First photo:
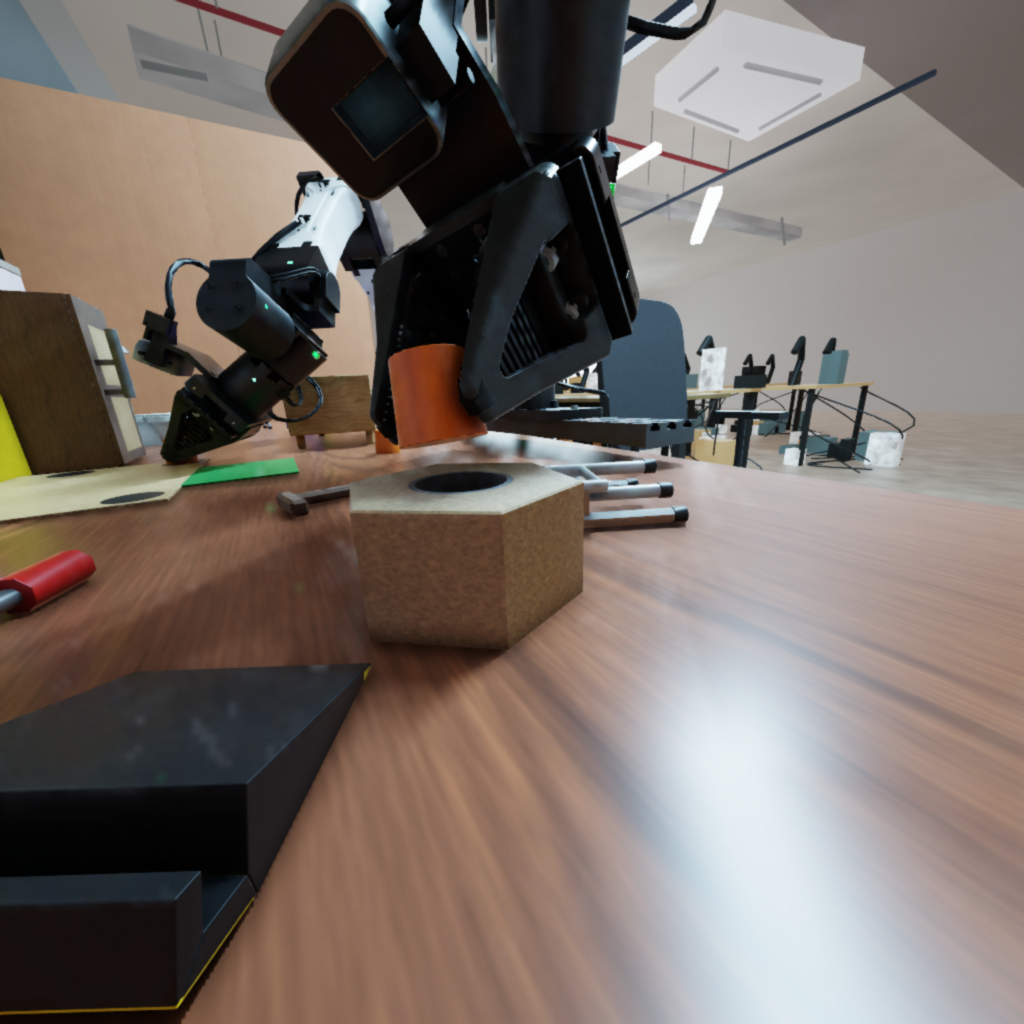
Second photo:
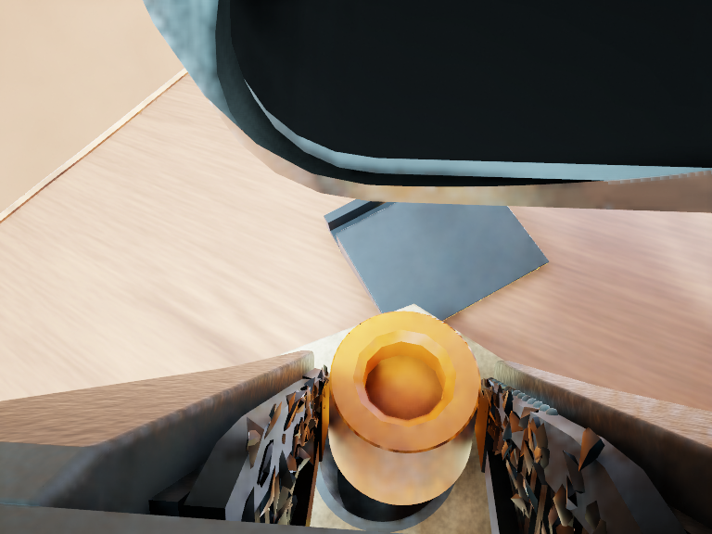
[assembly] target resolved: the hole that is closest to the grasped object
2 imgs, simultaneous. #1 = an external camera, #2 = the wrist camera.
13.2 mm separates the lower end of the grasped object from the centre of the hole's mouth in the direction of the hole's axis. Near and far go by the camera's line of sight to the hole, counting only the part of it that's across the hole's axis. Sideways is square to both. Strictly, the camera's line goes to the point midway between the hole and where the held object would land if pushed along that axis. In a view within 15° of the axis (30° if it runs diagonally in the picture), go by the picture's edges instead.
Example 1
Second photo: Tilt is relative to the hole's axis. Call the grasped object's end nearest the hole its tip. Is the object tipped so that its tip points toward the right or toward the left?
Its tip points toward the left.
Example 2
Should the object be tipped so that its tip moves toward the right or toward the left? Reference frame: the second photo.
Its tip should move toward the right.
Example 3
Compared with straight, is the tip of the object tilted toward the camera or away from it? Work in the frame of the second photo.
The tip is tilted 8° away from the camera.
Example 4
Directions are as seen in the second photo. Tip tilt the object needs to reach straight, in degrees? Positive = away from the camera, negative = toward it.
-8°
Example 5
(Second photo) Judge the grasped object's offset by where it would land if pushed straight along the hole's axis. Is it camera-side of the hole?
Yes.
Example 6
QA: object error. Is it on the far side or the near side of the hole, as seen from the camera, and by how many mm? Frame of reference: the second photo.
Near side, 2.8 mm
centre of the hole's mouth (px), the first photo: [461, 481]
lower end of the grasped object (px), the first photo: [444, 441]
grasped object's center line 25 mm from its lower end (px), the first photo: [428, 365]
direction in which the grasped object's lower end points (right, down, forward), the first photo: [0.18, 0.97, 0.15]
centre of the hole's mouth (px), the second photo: [383, 449]
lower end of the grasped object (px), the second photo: [399, 428]
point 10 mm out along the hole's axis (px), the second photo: [375, 433]
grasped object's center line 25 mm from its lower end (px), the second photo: [403, 382]
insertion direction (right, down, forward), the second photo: [0.22, 0.61, 0.76]
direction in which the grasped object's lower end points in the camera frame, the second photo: [0.04, 0.57, 0.82]
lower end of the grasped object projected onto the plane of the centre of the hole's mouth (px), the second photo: [408, 449]
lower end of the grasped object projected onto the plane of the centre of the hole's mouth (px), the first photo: [447, 479]
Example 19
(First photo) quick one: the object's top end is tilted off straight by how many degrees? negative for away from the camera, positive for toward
-9°
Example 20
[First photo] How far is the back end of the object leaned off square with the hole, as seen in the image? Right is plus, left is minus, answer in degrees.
-7°
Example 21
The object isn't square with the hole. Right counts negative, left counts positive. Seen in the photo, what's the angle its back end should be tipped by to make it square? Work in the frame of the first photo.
-7°
